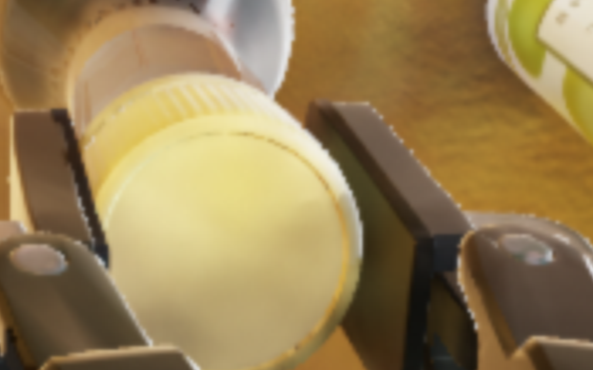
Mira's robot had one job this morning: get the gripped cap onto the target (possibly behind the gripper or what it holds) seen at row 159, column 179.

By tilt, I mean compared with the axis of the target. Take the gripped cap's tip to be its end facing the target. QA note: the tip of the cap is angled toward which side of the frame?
Left
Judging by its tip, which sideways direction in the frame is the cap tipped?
Left
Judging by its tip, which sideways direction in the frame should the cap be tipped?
Right
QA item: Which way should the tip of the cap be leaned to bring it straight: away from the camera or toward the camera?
The tip should be leaned 7° toward the camera.
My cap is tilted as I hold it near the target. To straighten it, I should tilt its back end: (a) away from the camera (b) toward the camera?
a
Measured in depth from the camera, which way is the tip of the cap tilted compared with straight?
Away from the camera
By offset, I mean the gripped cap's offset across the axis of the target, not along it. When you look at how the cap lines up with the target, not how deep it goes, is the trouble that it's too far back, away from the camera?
Yes
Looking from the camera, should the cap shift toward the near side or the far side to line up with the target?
Near side
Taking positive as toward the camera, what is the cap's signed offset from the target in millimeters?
-2.9 mm
